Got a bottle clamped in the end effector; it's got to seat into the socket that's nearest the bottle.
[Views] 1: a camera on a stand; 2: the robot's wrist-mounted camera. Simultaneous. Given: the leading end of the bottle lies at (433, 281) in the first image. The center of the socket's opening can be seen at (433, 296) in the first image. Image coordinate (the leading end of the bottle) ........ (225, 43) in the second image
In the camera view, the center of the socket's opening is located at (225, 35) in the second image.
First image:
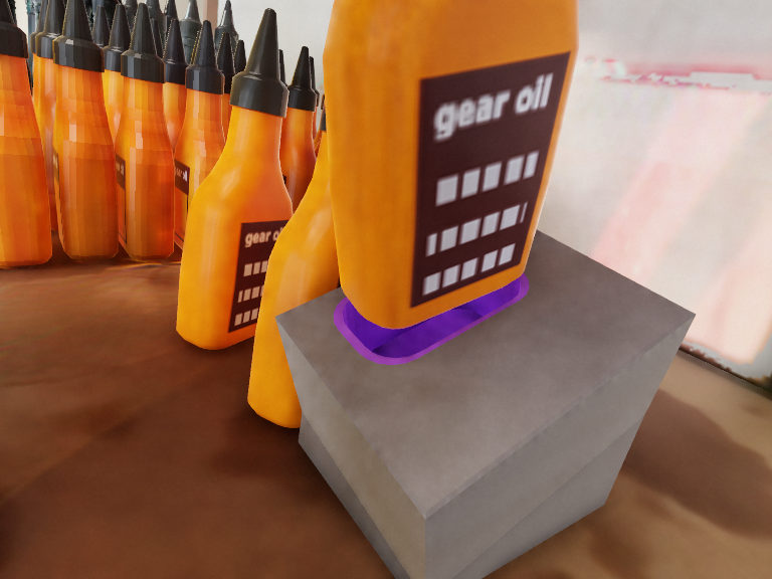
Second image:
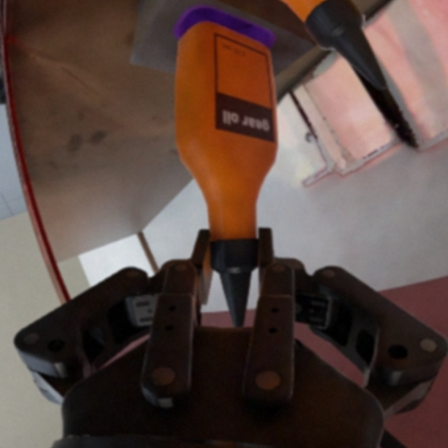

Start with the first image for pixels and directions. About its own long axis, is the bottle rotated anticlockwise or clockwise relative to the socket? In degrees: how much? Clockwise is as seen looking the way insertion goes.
4.5 deg clockwise

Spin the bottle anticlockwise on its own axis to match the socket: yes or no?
Yes

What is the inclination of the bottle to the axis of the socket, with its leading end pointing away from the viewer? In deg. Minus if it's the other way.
+1.3
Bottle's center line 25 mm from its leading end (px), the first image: (440, 211)
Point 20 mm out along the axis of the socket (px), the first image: (434, 245)
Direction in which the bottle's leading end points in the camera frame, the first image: [0.00, 0.75, 0.66]
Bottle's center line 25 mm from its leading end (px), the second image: (226, 78)
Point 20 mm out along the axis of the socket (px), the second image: (226, 60)
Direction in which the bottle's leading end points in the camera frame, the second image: [-0.06, -0.98, 0.21]
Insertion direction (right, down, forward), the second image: [-0.07, -0.96, 0.27]
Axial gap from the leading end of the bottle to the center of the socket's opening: 7 mm
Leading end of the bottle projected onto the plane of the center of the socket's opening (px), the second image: (225, 35)
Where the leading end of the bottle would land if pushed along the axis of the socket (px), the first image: (433, 297)

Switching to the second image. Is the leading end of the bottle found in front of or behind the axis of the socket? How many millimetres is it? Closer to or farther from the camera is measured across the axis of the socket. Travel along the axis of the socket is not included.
0 mm
